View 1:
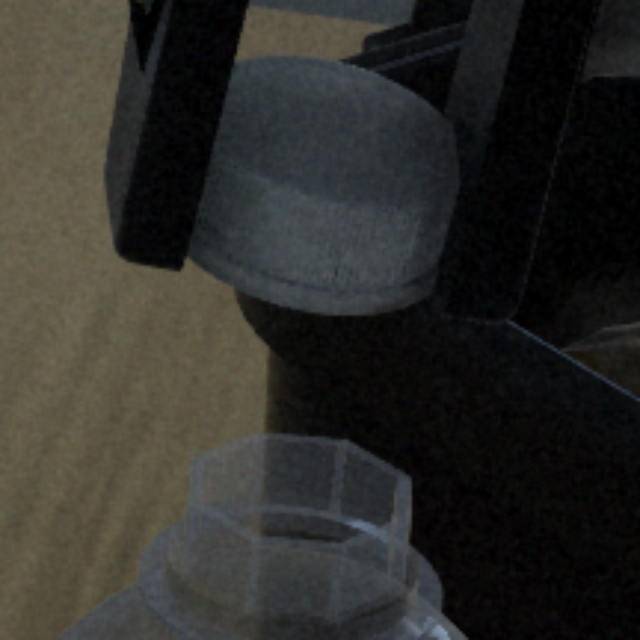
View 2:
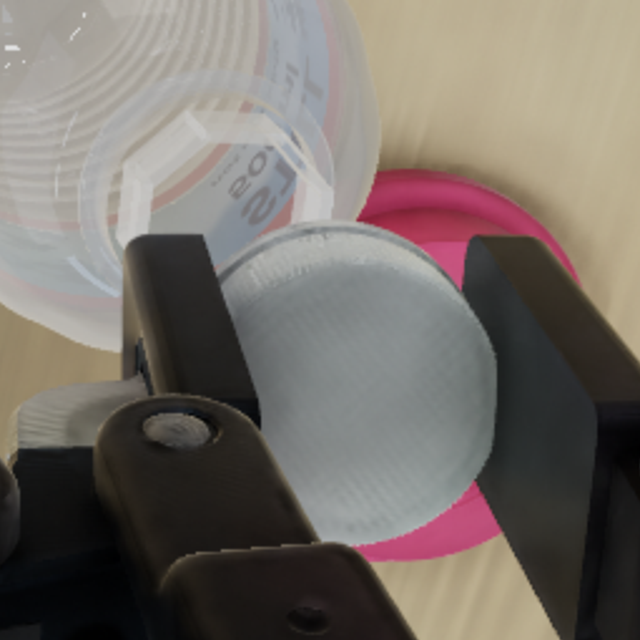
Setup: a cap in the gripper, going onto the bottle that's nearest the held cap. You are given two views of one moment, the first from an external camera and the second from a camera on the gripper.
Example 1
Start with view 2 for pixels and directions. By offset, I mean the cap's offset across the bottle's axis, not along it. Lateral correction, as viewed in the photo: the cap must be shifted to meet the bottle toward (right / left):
Left

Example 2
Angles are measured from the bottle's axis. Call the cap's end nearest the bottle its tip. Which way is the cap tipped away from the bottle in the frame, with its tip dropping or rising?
dropping

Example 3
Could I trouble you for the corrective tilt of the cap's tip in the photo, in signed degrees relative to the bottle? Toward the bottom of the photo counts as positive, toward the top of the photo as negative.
-5°

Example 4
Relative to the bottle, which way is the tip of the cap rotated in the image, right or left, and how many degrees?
Right, 8 degrees

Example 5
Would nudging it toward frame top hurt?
No

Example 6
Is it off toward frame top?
No
